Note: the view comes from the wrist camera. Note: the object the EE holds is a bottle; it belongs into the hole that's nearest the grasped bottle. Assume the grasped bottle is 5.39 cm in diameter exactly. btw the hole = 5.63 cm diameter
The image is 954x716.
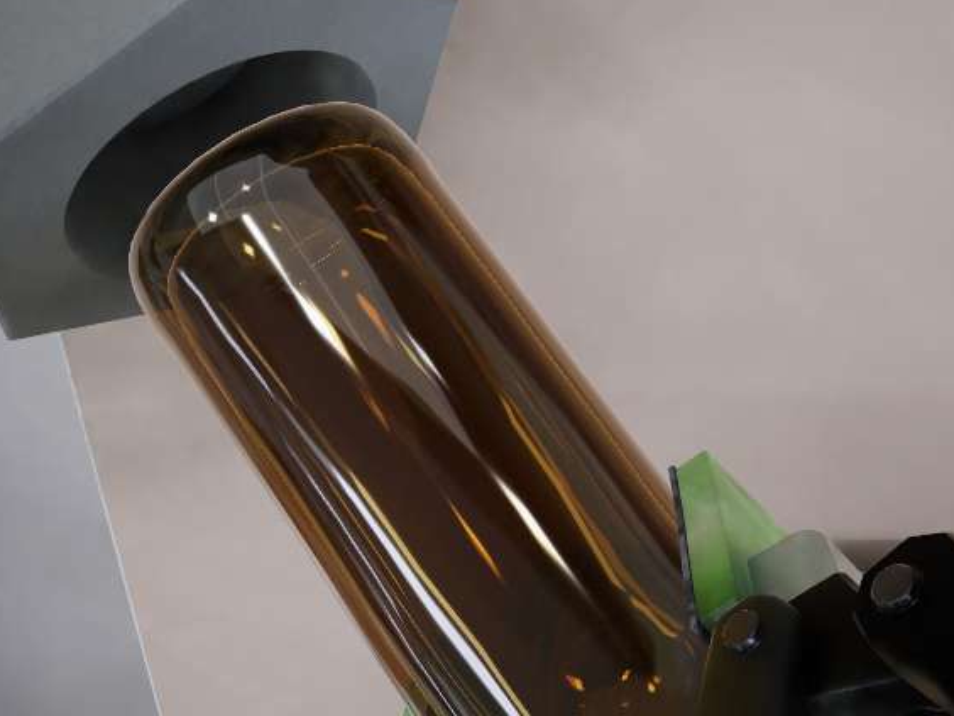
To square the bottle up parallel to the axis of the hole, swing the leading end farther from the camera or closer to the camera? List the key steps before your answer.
Leading end at [260, 193]
50 mm back along its center line: [424, 424]
If it were straight, that would be at [419, 425]
The difference has a component of 2.0 px farther from the camera
At about 1.03 px/mm, that's 2.0 / 1.03 = 1.9 mm
Its tail end leans asin(1.9 / 50) = 2° that way, so its leading end points closer to the camera
Answer: Farther
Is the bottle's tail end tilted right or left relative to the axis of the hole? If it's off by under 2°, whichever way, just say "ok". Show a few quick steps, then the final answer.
Leading end at [260, 193]
50 mm back along its center line: [424, 424]
If it were straight, that would be at [419, 425]
The difference has a component of 4.9 px right
At about 6.16 px/mm, that's 4.9 / 6.16 = 0.8 mm
Its tail end leans asin(0.8 / 50) = 1° that way, so its leading end points left
Answer: ok
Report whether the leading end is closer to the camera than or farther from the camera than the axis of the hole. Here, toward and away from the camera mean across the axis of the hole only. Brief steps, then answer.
Leading end at [260, 193], hole at [234, 174]
Gap along the axis ≈ 2.4 mm
Pushed straight in, it lands at [253, 182]
Its miss has a component of 17.2 px farther from the camera
Scale that way ≈ 2.88 px/mm
Offset = 17.2 / 2.88 = 6.0 mm
Answer: Farther
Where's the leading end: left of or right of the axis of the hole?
Right
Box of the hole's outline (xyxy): [64, 50, 375, 278]
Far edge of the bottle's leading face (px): [289, 237]
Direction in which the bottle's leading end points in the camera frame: [-0.59, -0.79, 0.16]
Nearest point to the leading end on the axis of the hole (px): [241, 184]
